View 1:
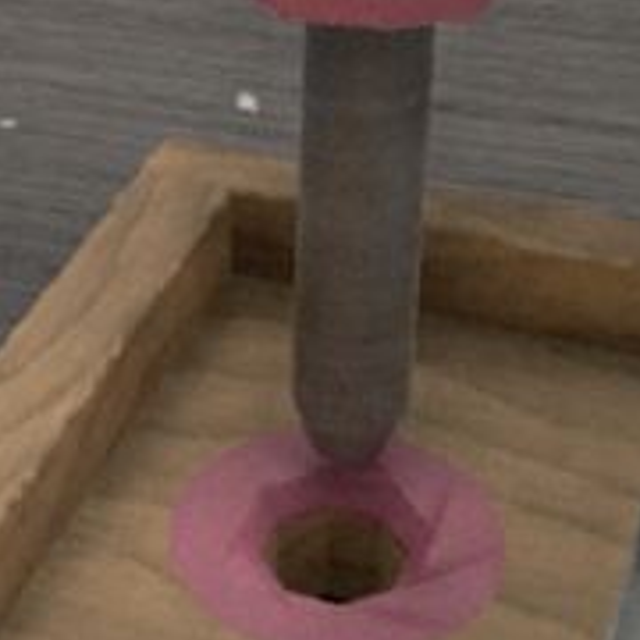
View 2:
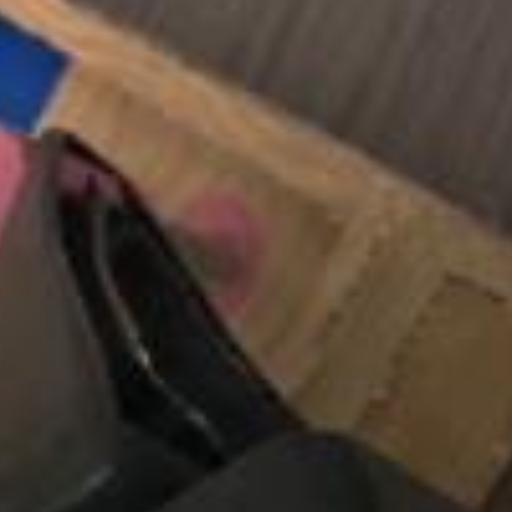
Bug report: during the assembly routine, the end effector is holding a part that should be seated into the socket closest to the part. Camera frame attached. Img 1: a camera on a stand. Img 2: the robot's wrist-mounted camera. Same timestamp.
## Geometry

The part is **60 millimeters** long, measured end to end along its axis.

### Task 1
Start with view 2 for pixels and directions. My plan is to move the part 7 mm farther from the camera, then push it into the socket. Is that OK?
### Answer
No. Swing the part's back end 10 degrees farther from the camera, pivoting on its leading end. Then make that move, and guide it straight in.
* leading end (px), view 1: (347, 446)
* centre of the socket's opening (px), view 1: (335, 535)
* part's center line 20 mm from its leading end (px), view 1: (362, 175)
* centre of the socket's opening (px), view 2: (206, 259)
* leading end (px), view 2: (230, 269)
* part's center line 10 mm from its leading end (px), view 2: (197, 259)
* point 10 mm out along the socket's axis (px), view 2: (164, 245)
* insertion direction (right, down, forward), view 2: [0.71, 0.23, 0.67]
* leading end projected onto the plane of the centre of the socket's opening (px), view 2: (237, 272)
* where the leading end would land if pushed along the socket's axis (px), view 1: (346, 466)
